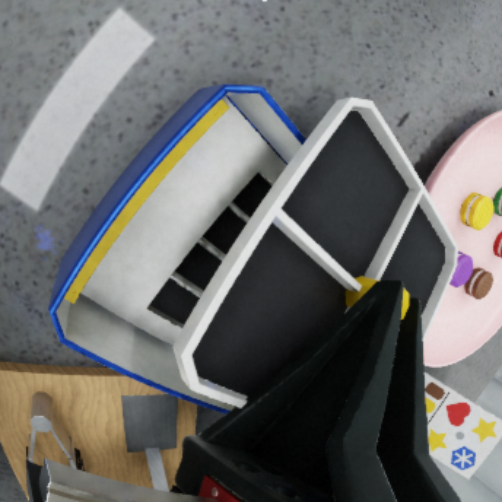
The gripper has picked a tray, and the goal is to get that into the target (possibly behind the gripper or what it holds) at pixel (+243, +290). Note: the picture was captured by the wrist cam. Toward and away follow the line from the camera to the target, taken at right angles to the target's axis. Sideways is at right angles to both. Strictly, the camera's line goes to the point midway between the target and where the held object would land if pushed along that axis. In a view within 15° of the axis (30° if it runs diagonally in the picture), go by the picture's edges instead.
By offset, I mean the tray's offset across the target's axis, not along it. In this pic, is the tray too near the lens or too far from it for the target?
Too far
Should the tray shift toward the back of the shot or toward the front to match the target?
Toward the front
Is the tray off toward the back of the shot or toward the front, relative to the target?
Toward the back
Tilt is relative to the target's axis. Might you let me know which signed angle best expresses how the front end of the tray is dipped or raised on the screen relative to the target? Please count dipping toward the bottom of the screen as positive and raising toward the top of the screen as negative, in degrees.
+15°
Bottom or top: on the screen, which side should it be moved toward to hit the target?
bottom
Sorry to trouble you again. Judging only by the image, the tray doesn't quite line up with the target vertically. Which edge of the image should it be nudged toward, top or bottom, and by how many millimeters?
Bottom, 29.9 mm
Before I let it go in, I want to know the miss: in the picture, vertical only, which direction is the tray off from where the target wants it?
Up
